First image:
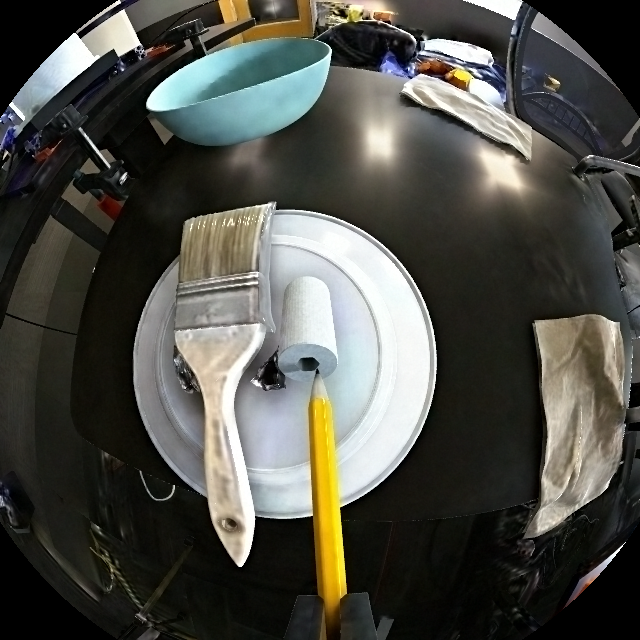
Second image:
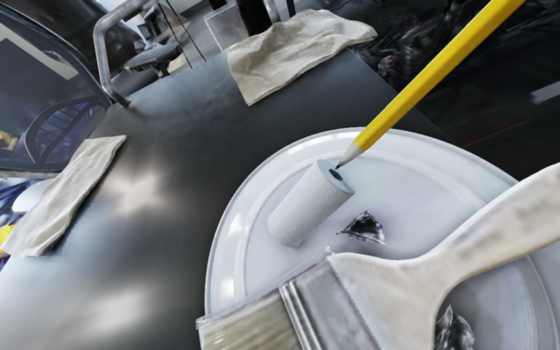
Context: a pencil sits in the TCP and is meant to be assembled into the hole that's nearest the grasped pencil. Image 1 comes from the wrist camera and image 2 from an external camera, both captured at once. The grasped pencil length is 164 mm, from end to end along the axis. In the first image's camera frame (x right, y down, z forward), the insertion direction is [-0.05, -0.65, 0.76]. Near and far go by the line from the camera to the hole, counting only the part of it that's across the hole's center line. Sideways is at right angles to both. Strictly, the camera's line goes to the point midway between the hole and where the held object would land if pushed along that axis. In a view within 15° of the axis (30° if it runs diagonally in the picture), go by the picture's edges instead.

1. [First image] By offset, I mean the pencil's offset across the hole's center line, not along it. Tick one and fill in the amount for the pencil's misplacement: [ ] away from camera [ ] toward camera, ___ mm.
Away from camera, 1.6 mm
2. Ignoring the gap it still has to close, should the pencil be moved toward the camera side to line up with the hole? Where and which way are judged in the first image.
Yes
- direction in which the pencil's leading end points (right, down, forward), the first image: [-0.06, -0.72, 0.69]
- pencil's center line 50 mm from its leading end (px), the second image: (442, 64)
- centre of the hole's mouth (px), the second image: (336, 175)
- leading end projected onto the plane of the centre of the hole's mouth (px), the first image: (317, 366)
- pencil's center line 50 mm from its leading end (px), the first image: (326, 515)
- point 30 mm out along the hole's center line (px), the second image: (393, 116)
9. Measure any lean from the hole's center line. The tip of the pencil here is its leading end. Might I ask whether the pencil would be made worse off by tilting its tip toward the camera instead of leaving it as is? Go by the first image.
Yes
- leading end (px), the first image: (317, 368)
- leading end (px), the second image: (335, 169)
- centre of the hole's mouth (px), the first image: (307, 364)
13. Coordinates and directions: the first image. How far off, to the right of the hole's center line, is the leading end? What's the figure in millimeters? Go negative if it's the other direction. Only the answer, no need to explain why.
3.3
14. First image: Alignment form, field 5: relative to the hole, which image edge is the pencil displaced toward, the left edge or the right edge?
Right edge
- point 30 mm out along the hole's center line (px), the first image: (309, 443)
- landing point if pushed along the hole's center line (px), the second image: (334, 170)
